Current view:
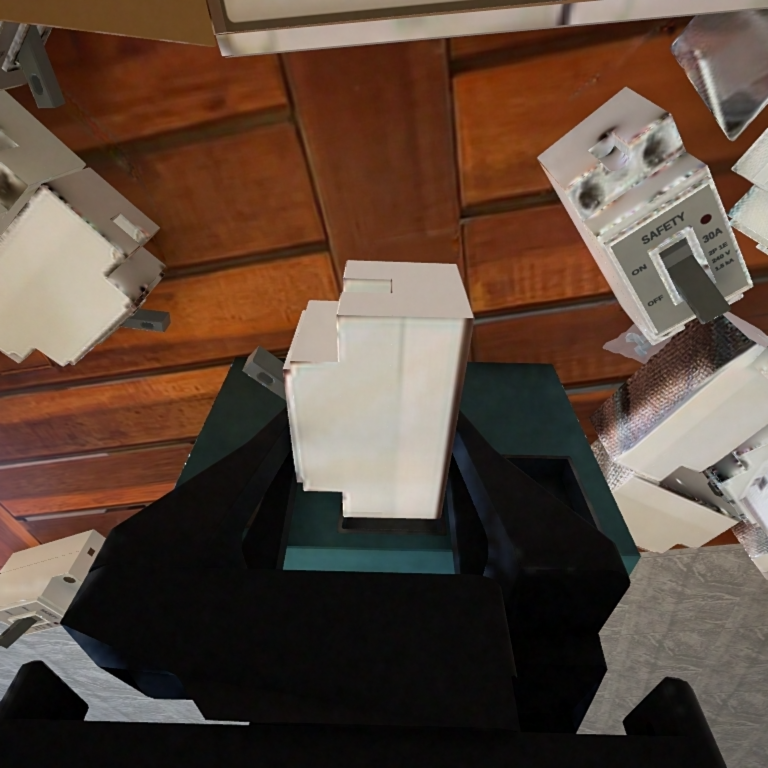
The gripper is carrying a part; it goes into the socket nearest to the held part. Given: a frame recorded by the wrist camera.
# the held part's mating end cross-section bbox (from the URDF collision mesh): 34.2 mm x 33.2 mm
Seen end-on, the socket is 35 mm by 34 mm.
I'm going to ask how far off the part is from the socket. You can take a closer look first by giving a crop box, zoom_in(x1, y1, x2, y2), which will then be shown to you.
zoom_in(200, 200, 590, 590)
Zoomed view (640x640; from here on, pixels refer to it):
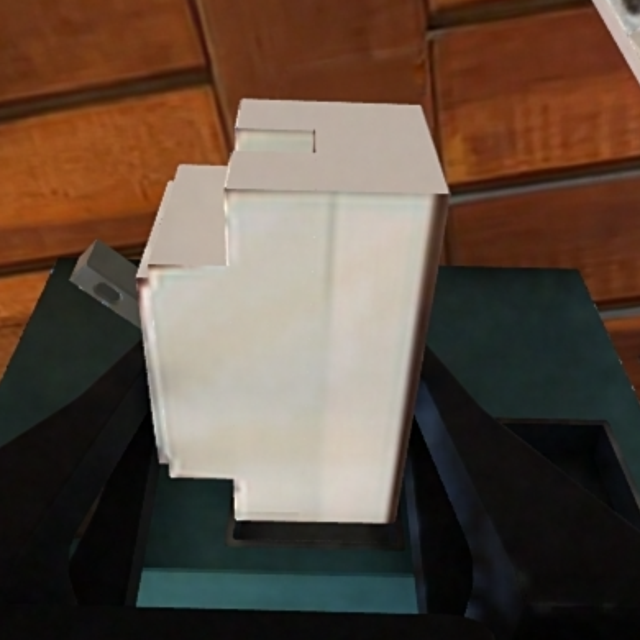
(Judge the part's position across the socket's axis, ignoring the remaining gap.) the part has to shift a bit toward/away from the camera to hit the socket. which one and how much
toward, 2.5 mm
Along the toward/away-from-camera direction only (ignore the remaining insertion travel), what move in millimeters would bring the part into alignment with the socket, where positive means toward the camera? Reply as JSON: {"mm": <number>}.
{"mm": 2.5}
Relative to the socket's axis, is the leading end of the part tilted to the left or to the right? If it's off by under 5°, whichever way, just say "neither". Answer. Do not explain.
neither
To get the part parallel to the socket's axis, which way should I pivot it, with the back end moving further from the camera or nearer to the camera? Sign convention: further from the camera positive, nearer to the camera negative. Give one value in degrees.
1
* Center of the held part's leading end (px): (314, 461)
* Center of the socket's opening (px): (314, 475)
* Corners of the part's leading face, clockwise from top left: (247, 404), (383, 407), (394, 527), (235, 523)
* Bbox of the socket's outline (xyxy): [233, 416, 396, 543]
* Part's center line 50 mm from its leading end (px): (324, 285)
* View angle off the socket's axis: 40°
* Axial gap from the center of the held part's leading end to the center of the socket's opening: 0.18 cm
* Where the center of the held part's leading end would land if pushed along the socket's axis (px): (314, 466)
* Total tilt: 1°
